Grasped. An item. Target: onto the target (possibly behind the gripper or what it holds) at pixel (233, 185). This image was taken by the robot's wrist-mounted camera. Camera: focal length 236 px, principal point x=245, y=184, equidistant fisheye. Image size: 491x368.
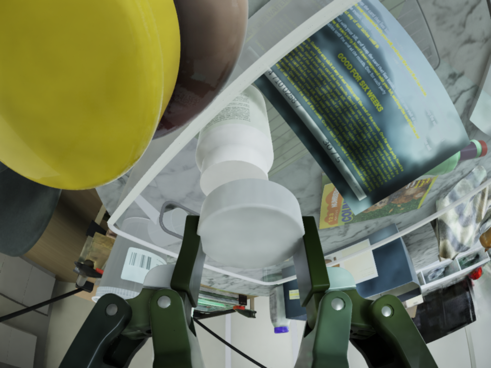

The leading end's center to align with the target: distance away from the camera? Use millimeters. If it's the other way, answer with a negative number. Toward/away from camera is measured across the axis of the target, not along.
12.2
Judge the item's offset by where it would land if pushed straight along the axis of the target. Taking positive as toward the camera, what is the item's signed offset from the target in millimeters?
+12.2 mm
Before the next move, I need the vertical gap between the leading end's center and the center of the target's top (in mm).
30.0 mm
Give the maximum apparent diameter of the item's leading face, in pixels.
99 px
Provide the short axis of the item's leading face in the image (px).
67 px
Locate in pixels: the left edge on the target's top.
x=199, y=185
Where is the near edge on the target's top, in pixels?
x=232, y=160
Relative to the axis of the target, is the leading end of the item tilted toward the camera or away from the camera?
Away
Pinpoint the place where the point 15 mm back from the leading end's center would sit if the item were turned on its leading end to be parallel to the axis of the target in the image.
x=251, y=245
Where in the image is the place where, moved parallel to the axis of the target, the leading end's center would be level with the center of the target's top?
x=248, y=170
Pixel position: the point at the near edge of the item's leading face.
x=251, y=177
